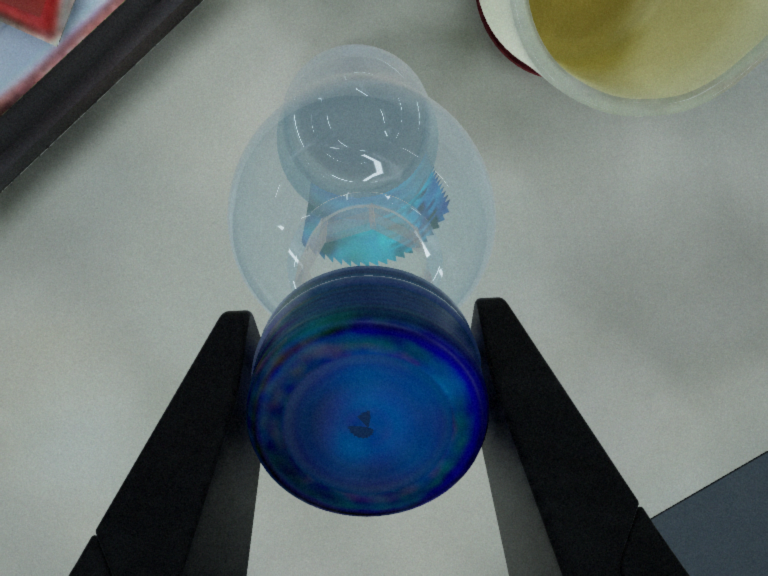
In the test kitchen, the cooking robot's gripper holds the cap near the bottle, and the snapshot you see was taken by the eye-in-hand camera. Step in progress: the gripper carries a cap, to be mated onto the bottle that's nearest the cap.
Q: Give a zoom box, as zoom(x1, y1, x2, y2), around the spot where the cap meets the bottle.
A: zoom(130, 80, 550, 500)
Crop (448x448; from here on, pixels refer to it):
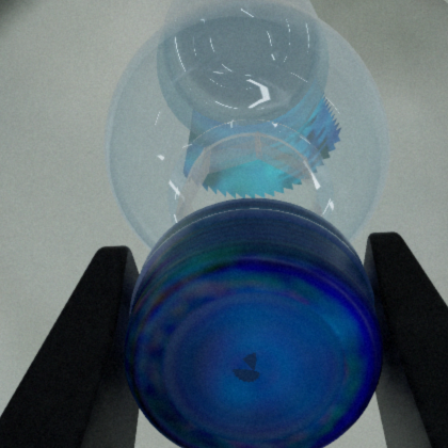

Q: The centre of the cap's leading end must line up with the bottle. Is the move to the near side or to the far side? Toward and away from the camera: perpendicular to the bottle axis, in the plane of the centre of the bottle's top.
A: Far side

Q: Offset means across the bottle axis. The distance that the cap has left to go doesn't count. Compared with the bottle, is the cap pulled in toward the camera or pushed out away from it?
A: Pulled in
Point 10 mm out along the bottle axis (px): [253, 247]
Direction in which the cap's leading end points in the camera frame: [-0.03, -0.41, 0.91]

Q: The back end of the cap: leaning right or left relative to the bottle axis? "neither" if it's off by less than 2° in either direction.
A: neither

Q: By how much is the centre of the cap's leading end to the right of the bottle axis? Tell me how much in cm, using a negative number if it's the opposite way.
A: 0.0

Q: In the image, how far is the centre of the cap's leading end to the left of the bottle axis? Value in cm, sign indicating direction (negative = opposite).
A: 0.0
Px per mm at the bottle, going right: 5.5
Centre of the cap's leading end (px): [253, 303]
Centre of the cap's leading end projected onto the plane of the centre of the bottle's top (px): [248, 214]
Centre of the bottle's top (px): [251, 223]

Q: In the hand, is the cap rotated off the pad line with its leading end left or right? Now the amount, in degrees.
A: 0°
